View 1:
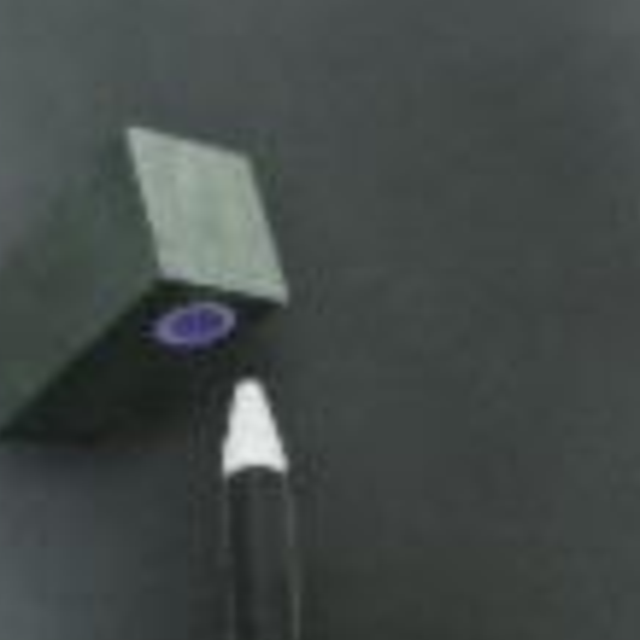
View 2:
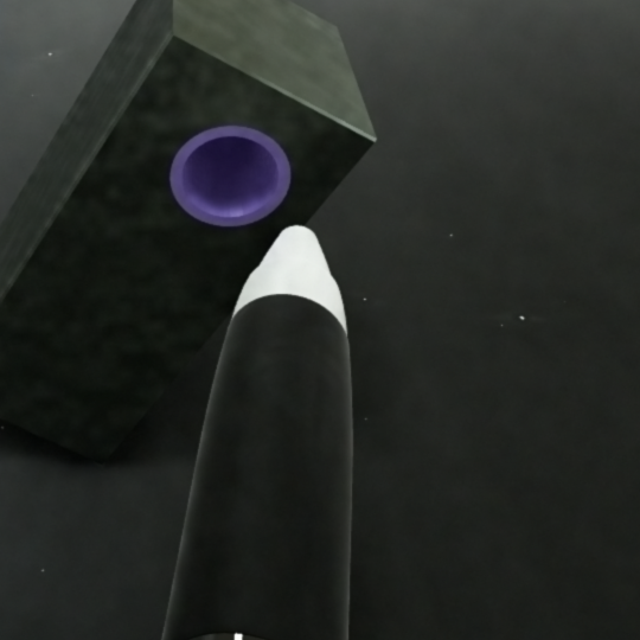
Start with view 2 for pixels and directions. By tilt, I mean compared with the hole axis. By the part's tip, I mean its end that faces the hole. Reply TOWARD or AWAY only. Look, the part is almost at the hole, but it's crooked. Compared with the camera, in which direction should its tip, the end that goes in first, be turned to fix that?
TOWARD
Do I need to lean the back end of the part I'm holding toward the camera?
No.
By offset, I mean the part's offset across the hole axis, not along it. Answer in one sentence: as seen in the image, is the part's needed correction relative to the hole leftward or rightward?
Its needed correction is leftward.
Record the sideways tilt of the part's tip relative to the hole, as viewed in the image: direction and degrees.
Right, 8°
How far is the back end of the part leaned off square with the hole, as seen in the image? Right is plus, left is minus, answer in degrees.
-8°
